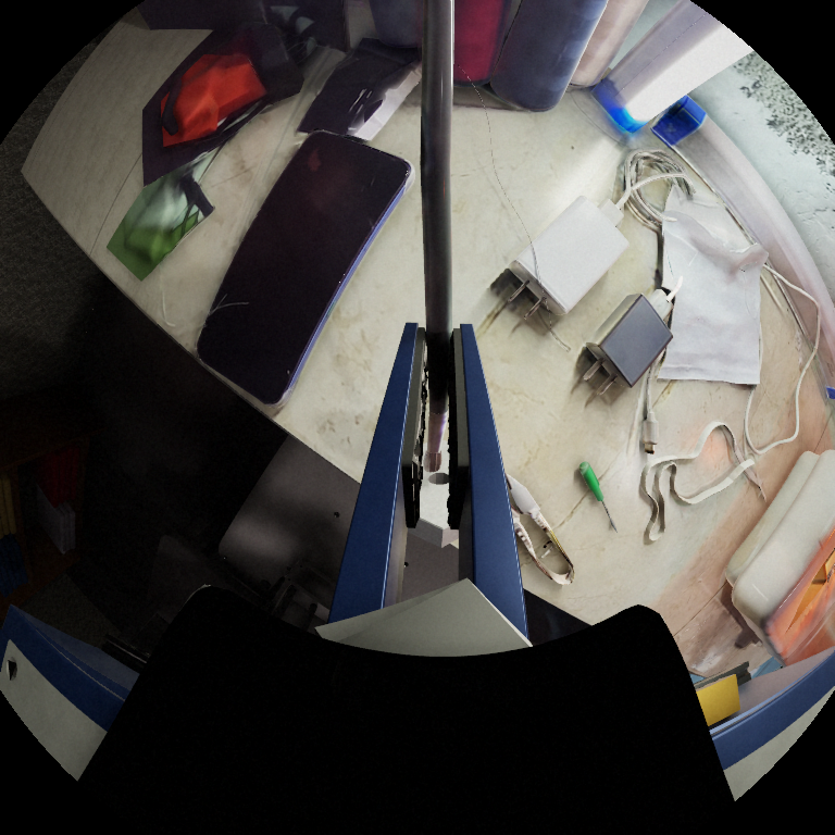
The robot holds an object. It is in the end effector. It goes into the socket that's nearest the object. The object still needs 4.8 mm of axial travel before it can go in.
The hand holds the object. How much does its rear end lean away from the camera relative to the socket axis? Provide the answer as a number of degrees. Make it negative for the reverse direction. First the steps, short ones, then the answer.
Leading end at [431, 470]
50 mm back along its center line: [434, 396]
If it were straight, that would be at [433, 382]
The difference has a component of 13.0 px towards the camera
At about 1.73 px/mm, that's 13.0 / 1.73 = 7.5 mm
Its rear end leans asin(7.5 / 50) = 9° that way, so its leading end points away from the camera
=> -9
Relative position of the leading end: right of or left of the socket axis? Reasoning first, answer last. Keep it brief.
Leading end at [431, 470], socket at [440, 478]
Gap along the axis ≈ 4.8 mm
Pushed straight in, it lands at [431, 477]
Its miss has a component of 8.7 px left
Scale that way ≈ 2.13 px/mm
Offset = 8.7 / 2.13 = 4.1 mm
=> Left
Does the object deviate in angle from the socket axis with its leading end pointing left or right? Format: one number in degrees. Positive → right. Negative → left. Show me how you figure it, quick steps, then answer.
Leading end at [431, 470]
50 mm back along its center line: [434, 396]
If it were straight, that would be at [433, 382]
The difference has a component of 1.8 px right
At about 2.84 px/mm, that's 1.8 / 2.84 = 0.6 mm
Its rear end leans asin(0.6 / 50) = 1° that way, so its leading end points left
=> -1
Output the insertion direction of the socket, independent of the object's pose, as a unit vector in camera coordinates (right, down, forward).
[0.02, 0.74, 0.67]
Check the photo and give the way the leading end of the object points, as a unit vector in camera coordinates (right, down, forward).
[0.01, 0.63, 0.77]
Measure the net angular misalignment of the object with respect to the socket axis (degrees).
9
